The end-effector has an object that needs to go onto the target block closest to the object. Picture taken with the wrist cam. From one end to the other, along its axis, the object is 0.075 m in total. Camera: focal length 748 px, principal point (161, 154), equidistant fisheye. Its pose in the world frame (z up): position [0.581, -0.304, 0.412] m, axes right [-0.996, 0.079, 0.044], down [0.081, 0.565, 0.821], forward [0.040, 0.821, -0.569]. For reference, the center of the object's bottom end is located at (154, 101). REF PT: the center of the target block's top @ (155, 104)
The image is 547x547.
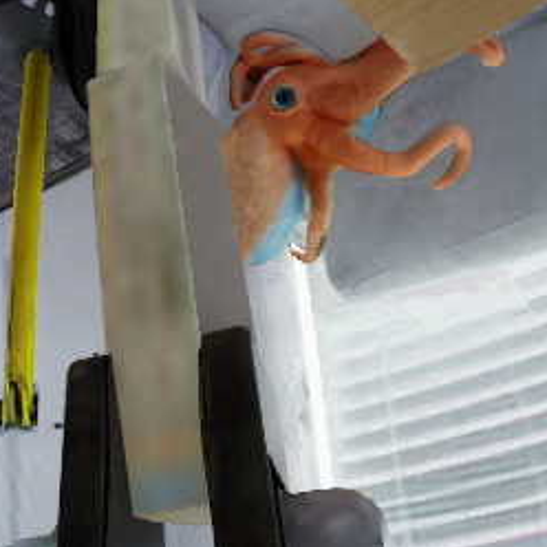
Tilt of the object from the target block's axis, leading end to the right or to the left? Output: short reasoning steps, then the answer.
Leading end at (154, 101)
50 mm back along its center line: (184, 356)
If it were straight, that would be at (167, 357)
The difference has a component of 17.1 px to the right
At about 6.52 px/mm, that's 17.1 / 6.52 = 2.6 mm
Its back end leans asin(2.6 / 50) = 3° that way, so its leading end points to the left
Final answer: Left

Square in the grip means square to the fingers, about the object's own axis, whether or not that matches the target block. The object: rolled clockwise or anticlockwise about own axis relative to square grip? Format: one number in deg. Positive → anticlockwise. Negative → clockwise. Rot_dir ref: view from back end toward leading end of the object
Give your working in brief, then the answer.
Across its leading end, its midline runs from (120, 115) to (190, 86)
Square in the fingers, that would run from (117, 111) to (193, 91)
So it's rolled about 11° anticlockwise
Final answer: 11

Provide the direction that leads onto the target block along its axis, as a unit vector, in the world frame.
[0.00, 0.00, -1.00]

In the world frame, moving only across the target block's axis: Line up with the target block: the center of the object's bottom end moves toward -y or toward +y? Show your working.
Move to the right ≈ 0.1 mm, along [-1.00, 0.05, 0.00]
Move away from the viewer ≈ 2.1 mm, along [0.05, 1.00, 0.00]
y: 0.1 × 0.05 + 2.1 × 1.0 = 2.1 mm
Final answer: +y

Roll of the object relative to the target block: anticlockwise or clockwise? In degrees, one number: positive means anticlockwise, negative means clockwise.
10

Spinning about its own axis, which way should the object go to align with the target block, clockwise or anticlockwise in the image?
It should go clockwise.

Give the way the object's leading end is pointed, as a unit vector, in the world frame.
[0.05, -0.01, -1.00]

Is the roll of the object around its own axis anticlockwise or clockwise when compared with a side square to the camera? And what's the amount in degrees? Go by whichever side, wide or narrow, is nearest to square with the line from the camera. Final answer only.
Anticlockwise, 24 degrees

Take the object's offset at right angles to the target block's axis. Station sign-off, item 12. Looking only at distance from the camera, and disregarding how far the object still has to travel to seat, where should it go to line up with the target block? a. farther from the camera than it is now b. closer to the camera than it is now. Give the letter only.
a

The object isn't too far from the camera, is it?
No, it isn't.
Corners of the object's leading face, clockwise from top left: (85, 80), (158, 48), (218, 120), (151, 146)
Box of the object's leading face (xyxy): [85, 48, 218, 146]
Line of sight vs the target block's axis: 51 degrees
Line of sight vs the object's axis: 51 degrees
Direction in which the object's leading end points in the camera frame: [-0.10, -0.82, 0.57]

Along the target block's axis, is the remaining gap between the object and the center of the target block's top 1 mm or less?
Yes
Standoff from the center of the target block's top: 0.9 mm
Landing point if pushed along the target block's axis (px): (154, 97)
